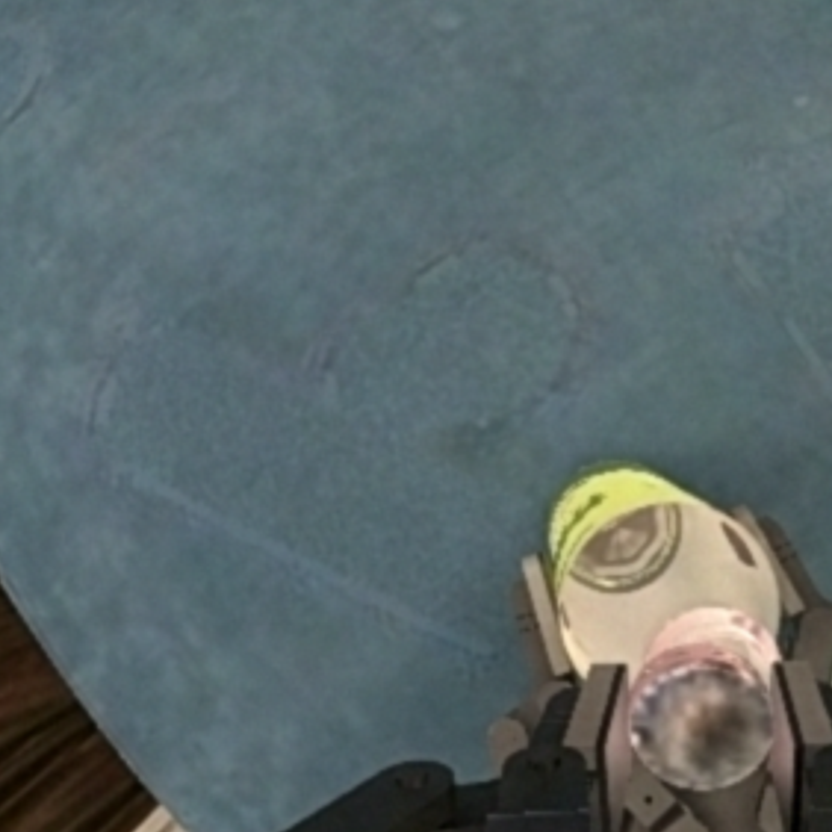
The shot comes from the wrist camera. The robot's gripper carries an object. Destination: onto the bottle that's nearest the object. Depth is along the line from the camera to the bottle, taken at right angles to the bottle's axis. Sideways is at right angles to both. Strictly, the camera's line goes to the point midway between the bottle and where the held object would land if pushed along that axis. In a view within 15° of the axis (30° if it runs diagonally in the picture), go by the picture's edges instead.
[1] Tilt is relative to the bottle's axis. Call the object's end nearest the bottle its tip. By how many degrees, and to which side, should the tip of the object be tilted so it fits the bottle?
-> 10° to the left

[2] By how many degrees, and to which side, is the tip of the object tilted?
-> 10° to the right

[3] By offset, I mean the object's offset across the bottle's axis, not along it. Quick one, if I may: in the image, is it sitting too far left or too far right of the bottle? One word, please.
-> left

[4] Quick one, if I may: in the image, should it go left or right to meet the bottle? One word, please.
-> right

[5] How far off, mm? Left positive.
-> 6 mm
